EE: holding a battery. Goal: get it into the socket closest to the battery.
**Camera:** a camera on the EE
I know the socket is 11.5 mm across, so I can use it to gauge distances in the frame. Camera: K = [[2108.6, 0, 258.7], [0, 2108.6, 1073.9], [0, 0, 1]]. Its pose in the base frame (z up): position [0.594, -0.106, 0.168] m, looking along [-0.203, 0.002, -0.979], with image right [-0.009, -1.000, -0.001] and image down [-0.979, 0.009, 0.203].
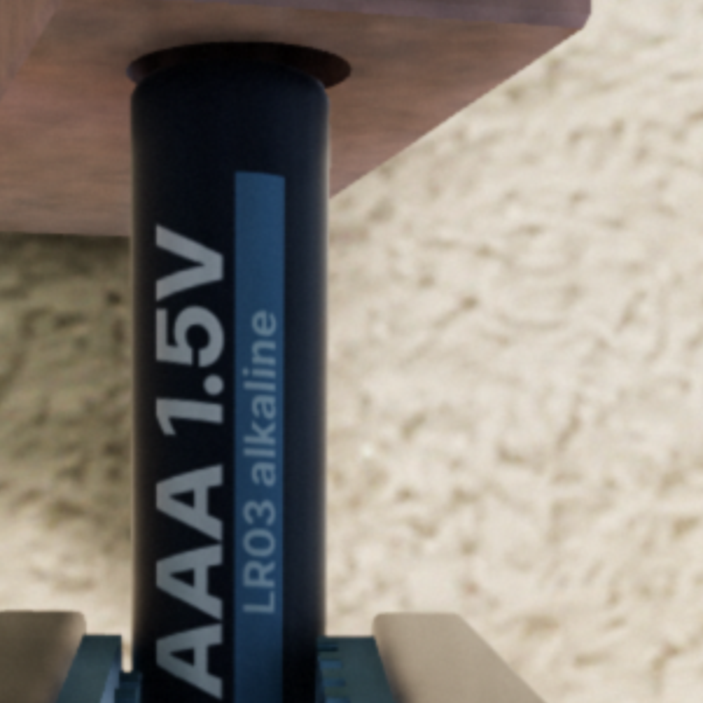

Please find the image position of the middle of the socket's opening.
(238, 72)
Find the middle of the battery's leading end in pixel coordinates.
(229, 87)
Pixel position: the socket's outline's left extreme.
(125, 73)
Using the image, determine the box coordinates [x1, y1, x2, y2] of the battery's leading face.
[130, 48, 330, 122]
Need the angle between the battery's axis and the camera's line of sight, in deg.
71
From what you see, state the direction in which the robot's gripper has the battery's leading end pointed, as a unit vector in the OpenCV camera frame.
[0.00, -1.00, -0.10]
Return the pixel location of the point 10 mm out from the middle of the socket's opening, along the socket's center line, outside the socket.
(241, 277)
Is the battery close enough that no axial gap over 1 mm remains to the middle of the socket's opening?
Yes
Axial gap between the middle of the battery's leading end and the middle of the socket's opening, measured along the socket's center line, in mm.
0.8 mm
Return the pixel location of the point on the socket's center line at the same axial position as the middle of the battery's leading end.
(238, 88)
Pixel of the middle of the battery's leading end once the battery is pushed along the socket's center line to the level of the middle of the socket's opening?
(229, 71)
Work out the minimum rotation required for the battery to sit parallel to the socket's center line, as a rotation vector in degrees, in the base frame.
[0, -6, 1]
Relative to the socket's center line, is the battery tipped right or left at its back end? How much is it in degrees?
1° left
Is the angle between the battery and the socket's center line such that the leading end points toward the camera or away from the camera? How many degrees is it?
6° away
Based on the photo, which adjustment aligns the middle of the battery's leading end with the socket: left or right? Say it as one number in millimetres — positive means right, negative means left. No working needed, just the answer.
+0.5
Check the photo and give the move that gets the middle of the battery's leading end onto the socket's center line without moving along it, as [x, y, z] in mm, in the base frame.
[0.0, -0.5, -0.2]
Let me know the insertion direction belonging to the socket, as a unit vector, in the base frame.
[1.00, 0.00, 0.00]
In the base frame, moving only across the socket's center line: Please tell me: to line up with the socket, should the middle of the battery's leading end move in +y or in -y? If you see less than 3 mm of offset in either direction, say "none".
none
